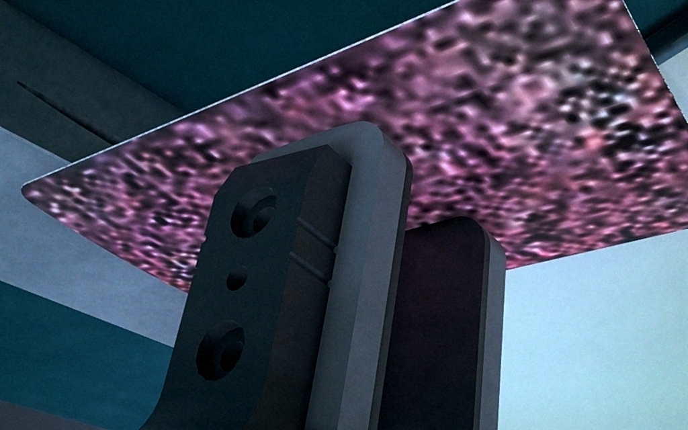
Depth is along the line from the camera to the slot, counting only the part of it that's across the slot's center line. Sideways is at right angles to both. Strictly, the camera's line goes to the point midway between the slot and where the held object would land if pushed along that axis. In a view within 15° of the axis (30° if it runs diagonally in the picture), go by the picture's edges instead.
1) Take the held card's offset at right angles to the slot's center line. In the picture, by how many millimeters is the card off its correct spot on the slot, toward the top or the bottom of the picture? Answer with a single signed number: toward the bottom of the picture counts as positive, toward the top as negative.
+16.1 mm
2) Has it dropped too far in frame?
Yes
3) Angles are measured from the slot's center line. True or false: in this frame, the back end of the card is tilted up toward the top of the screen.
False
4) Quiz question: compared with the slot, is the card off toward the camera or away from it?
Toward it
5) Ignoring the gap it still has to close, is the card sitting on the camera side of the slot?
Yes
